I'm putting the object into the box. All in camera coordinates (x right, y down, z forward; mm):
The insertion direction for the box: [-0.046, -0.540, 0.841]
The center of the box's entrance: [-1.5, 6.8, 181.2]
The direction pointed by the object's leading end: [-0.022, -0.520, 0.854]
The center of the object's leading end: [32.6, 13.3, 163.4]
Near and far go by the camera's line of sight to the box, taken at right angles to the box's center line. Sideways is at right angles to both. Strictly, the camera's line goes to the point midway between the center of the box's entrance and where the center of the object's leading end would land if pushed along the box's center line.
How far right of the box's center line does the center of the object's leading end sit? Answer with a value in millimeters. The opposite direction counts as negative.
33.4
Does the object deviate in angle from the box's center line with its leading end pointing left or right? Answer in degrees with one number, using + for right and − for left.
1
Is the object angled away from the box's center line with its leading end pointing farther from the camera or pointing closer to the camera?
farther
